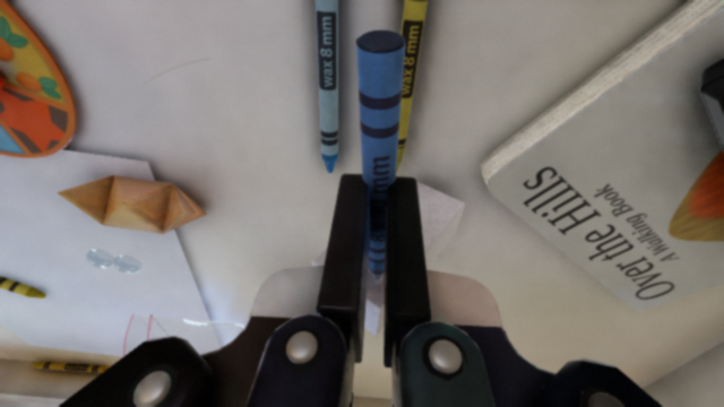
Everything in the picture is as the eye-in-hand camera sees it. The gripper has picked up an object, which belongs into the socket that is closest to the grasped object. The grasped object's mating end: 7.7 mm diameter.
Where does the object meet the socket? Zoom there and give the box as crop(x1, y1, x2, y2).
crop(310, 220, 430, 340)
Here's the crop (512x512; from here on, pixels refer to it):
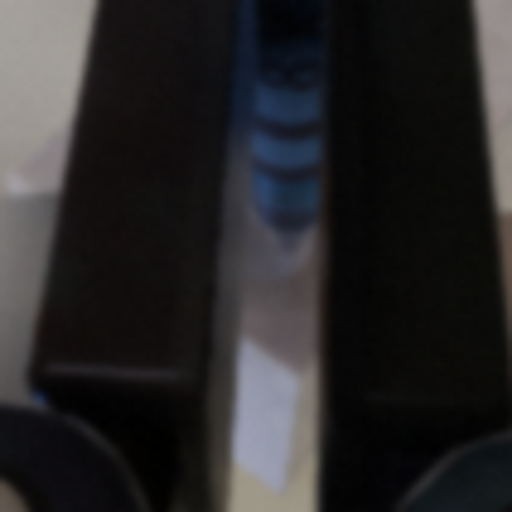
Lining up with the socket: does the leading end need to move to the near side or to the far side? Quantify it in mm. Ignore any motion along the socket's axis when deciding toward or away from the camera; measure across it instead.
0.3 mm to the far side
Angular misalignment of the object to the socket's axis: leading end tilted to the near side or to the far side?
Far side
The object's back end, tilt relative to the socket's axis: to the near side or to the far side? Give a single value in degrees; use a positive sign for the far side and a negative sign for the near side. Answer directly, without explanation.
-11
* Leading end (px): (289, 240)
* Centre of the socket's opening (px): (263, 236)
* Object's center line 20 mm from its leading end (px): (290, 124)
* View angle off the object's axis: 25 deg
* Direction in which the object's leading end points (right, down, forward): [0.03, 0.62, 0.78]
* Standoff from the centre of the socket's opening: 0.2 mm
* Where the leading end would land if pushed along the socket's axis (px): (289, 242)
